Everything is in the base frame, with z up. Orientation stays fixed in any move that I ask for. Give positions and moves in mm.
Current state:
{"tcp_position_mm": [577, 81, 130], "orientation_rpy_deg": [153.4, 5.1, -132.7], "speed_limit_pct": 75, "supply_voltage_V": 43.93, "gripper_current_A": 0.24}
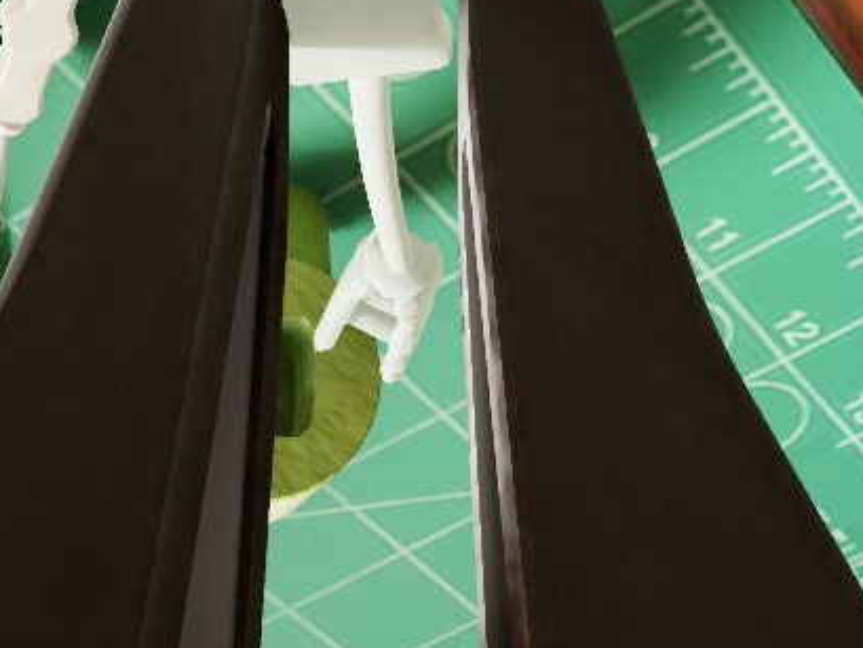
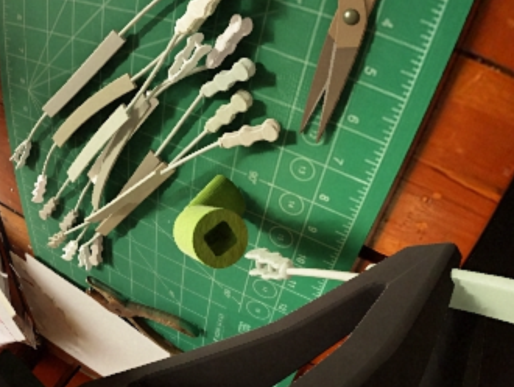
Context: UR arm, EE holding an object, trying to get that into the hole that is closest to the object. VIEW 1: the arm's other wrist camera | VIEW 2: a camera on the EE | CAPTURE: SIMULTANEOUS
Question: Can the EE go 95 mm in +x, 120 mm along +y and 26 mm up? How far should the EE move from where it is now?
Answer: [95, 120, 26]
